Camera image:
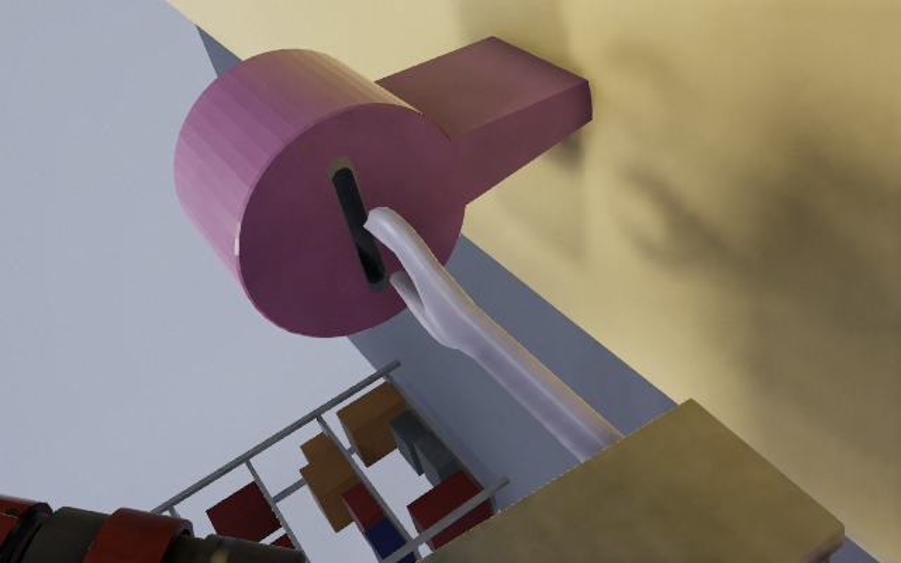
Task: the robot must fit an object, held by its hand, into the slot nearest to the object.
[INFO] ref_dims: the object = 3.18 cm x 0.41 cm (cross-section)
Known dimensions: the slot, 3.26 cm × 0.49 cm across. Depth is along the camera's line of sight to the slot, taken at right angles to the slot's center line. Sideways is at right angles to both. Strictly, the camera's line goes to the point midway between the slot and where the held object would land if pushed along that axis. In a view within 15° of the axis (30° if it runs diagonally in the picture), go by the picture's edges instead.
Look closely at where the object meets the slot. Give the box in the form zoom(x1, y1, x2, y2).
zoom(260, 43, 780, 563)
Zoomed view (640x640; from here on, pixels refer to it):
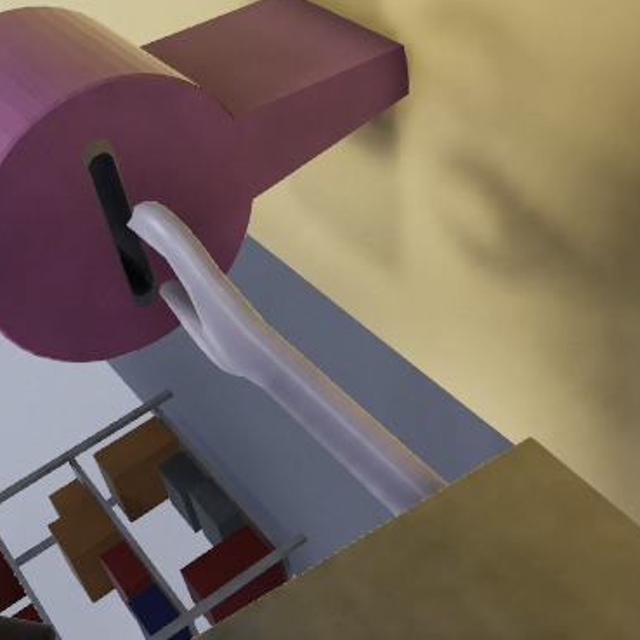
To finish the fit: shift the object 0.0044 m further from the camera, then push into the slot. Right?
No. Tilt the object's tail end 5° further from the camera, pivoting on its leading end. Twist it 4° clockwise, as seen from its tail end. Then make that move, and guide it straight in.
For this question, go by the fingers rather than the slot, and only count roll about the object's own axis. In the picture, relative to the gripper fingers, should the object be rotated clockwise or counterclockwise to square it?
It should be rotated clockwise.
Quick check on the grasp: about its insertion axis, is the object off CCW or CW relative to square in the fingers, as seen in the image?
CCW
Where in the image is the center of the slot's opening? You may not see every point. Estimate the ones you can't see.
[123, 228]
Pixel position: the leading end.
[149, 249]
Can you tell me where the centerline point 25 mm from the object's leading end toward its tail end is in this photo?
[220, 315]
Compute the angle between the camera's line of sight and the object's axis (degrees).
36°
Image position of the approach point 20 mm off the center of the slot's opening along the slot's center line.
[178, 278]
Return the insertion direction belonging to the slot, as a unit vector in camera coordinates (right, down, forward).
[-0.54, -0.47, 0.70]
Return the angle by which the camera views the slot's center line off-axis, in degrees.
39°
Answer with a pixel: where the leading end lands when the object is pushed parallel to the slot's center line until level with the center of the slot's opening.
[110, 214]
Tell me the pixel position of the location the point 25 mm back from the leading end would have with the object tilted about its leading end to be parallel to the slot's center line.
[227, 321]
